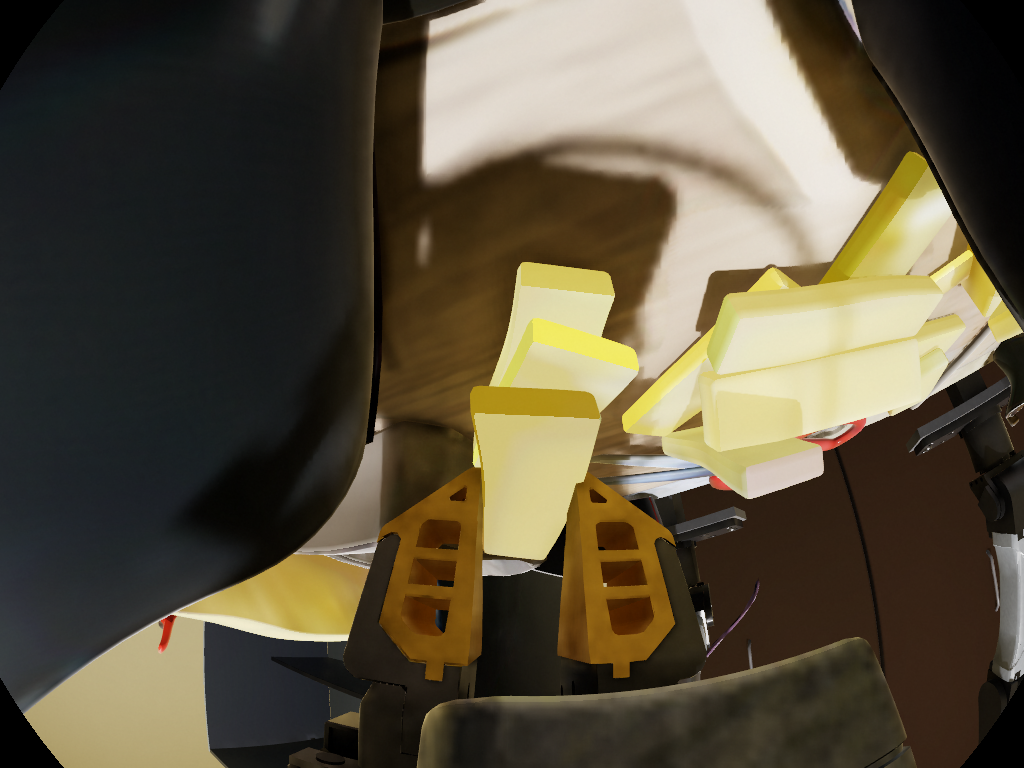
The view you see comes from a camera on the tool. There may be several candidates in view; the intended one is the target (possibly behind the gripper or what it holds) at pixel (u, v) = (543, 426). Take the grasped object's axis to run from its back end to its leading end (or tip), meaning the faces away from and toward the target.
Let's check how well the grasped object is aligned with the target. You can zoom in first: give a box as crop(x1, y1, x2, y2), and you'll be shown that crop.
crop(400, 250, 690, 540)
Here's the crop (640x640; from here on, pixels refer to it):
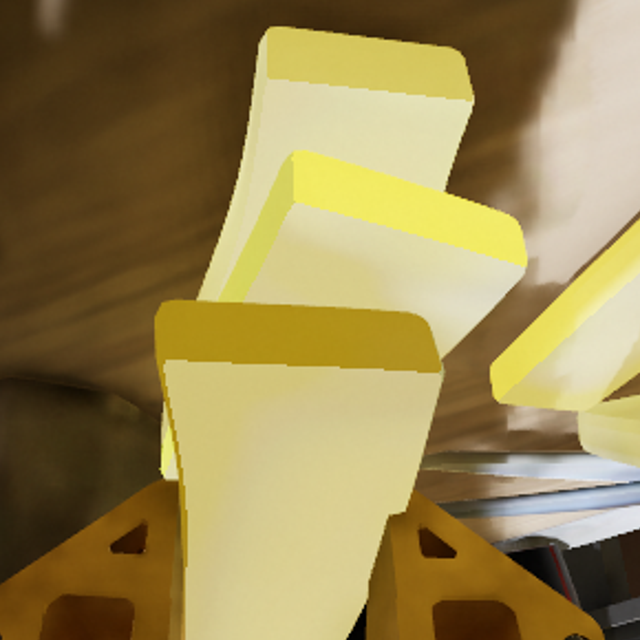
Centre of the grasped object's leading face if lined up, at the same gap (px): (325, 469)
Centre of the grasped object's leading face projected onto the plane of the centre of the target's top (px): (269, 449)

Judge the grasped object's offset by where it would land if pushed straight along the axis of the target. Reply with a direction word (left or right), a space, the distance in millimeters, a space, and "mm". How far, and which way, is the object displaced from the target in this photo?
left 7.8 mm

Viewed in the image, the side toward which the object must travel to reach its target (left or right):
Right
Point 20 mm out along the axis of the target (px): (332, 528)
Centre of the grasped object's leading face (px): (275, 520)

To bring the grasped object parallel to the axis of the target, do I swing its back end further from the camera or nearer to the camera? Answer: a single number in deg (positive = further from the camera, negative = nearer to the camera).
13

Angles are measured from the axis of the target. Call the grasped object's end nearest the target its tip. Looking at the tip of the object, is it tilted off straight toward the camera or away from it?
Away
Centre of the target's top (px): (316, 389)

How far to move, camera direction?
20.6 mm toward the camera.
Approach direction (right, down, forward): [-0.07, -0.85, 0.52]
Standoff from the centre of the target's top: 1.18 cm
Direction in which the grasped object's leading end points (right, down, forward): [0.01, -0.72, 0.70]
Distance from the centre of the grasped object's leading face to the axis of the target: 2.20 cm
